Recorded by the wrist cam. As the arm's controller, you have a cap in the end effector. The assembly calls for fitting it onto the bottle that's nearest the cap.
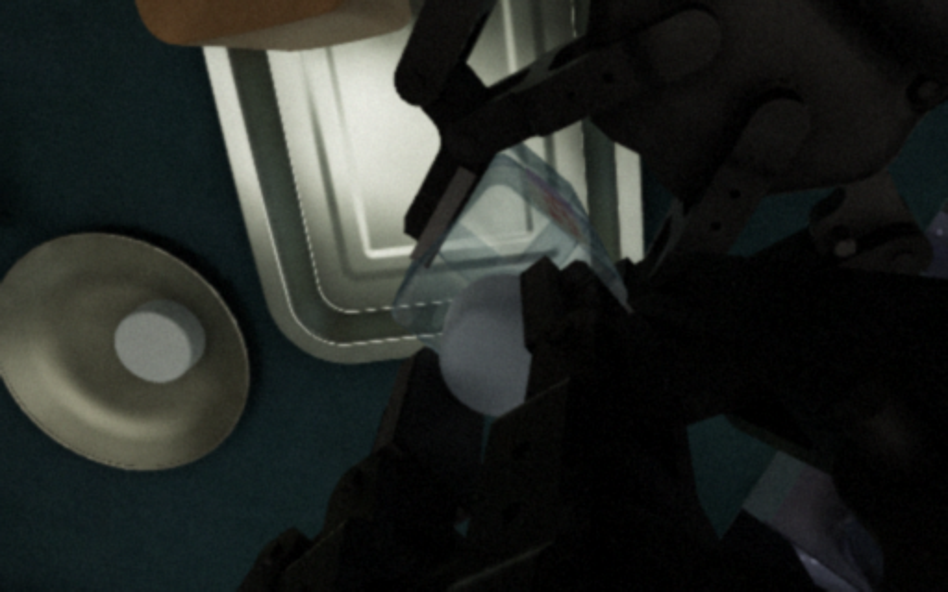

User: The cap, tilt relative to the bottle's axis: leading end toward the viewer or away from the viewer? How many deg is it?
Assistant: toward, 3°

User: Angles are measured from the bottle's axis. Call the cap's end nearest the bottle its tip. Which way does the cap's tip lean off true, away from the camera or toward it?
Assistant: Toward

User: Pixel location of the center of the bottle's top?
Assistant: [506, 312]

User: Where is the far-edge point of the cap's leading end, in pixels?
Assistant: [505, 384]

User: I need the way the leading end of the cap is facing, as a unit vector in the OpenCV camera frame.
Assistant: [0.05, -0.39, 0.92]

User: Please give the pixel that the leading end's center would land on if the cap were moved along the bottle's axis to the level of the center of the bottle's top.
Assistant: [505, 311]

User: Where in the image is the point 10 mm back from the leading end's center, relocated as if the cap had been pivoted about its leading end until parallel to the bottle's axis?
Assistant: [505, 348]
